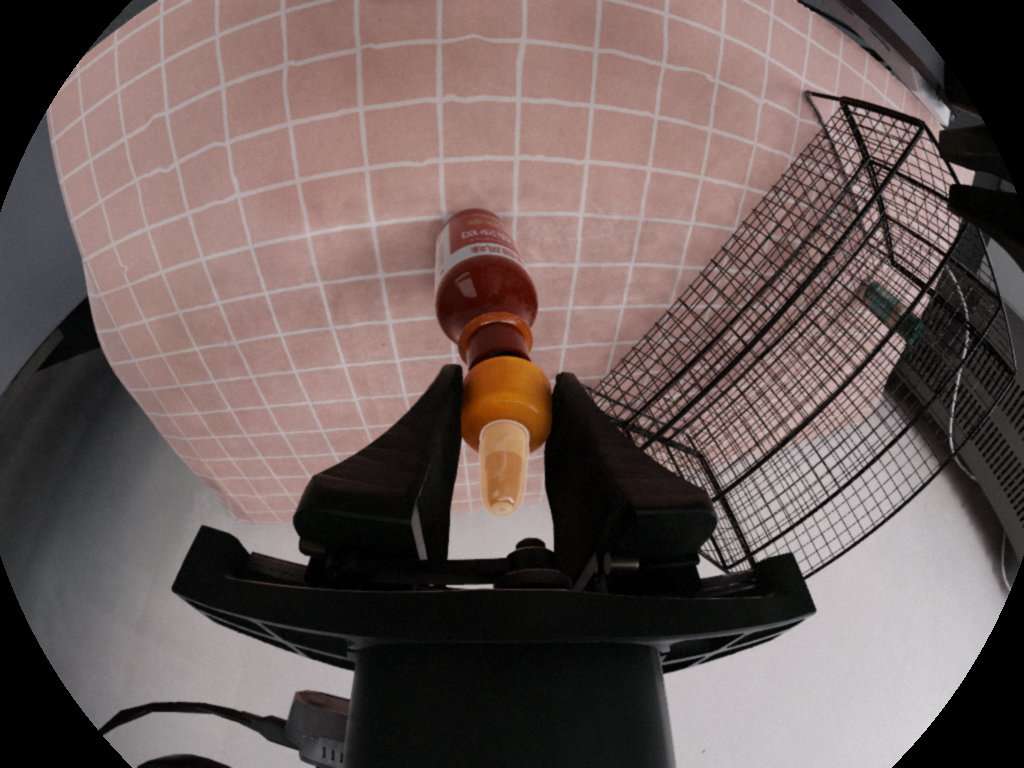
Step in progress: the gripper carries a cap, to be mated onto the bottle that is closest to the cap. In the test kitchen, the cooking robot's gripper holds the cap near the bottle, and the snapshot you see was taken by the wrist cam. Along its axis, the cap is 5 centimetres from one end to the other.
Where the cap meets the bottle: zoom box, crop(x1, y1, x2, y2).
crop(360, 250, 670, 560)
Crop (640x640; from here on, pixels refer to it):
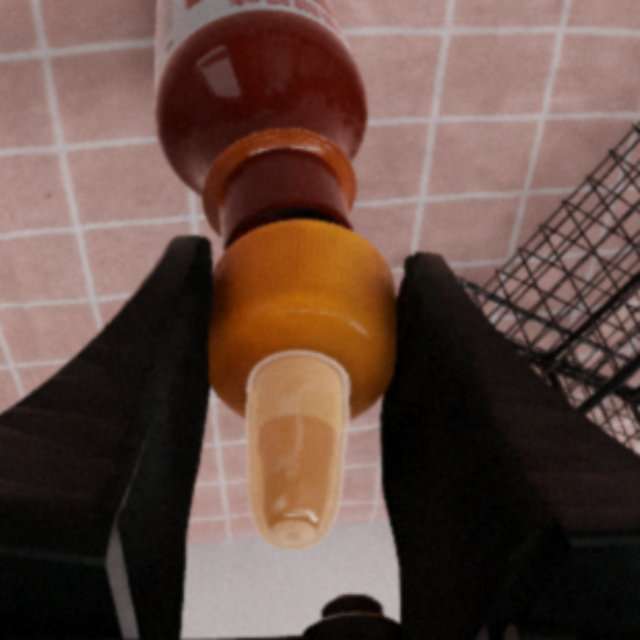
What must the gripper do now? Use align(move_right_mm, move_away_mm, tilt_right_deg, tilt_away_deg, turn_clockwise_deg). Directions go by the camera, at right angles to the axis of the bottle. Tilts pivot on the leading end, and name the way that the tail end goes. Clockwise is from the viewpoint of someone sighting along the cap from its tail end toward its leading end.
align(-0.5, 0.2, 8, 5, 0)
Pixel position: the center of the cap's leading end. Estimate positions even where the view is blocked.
(302, 294)
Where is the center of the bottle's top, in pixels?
(290, 253)
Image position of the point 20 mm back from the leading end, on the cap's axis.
(301, 378)
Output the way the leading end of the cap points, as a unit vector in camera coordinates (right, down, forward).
[-0.01, -0.62, 0.78]
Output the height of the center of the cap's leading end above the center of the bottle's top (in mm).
11.2
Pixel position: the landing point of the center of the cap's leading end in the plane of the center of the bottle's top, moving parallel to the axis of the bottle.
(293, 252)
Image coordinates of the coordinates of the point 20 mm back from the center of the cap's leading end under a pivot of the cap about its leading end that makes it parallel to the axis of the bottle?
(321, 382)
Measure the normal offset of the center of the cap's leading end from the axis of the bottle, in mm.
0.5
